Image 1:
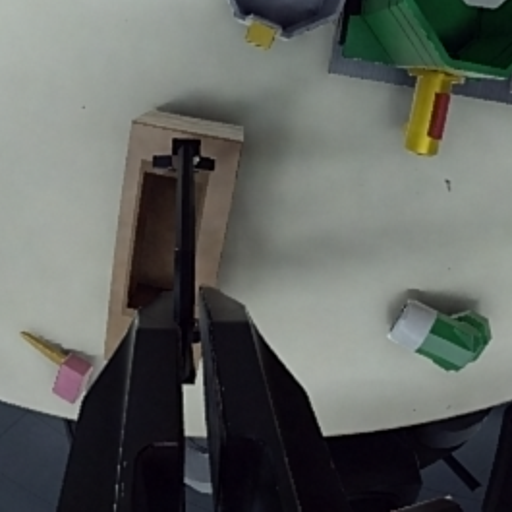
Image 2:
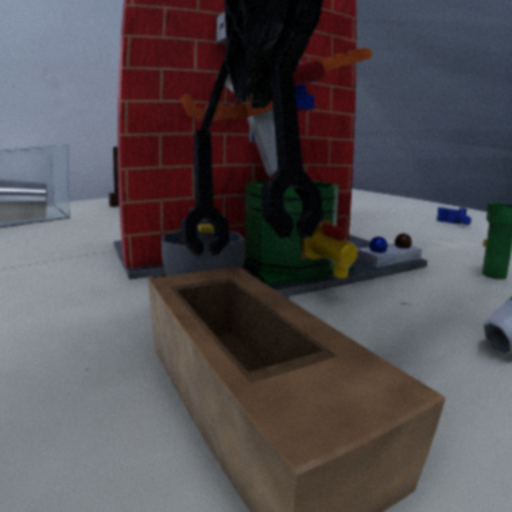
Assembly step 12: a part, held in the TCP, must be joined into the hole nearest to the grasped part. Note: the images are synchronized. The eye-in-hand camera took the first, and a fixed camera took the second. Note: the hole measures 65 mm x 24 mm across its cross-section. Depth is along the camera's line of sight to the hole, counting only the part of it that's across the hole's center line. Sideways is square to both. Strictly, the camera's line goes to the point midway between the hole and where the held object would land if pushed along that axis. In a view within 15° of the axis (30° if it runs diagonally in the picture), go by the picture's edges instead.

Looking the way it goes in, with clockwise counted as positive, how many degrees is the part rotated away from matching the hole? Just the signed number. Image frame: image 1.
-8
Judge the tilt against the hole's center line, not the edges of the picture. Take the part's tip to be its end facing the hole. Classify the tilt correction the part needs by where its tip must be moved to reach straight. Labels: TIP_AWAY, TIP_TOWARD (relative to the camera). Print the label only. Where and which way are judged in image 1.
TIP_TOWARD
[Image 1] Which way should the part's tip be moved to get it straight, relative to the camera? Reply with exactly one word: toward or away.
toward
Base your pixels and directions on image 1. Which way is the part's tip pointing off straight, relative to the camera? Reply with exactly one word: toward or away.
away
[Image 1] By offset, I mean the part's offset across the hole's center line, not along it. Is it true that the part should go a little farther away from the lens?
Yes
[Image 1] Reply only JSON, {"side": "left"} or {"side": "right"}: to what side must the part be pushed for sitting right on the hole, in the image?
{"side": "left"}
